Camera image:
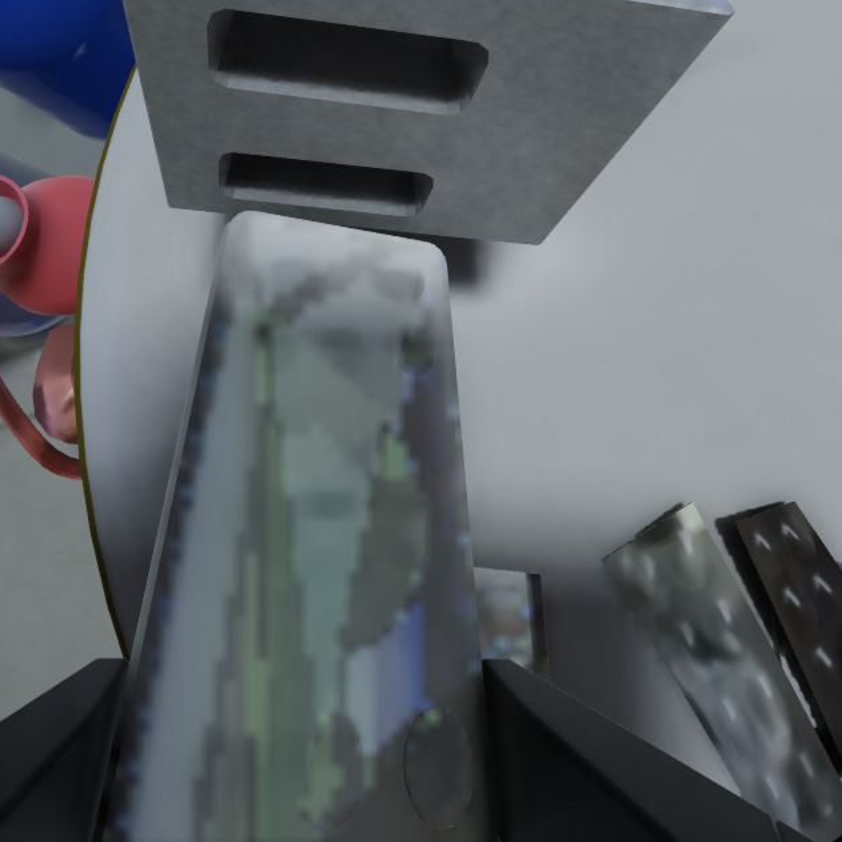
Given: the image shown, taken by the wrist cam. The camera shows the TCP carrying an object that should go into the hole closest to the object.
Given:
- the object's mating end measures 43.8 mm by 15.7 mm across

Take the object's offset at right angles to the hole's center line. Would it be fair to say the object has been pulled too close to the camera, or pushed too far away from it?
pushed
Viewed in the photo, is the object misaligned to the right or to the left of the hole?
Right
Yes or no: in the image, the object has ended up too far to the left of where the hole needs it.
No
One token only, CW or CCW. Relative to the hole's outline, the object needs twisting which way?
CCW
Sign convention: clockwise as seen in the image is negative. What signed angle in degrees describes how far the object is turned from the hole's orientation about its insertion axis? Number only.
-8
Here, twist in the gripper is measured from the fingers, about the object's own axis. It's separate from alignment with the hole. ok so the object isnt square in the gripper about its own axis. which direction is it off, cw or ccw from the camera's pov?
cw
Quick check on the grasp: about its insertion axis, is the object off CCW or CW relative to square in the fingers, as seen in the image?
CW
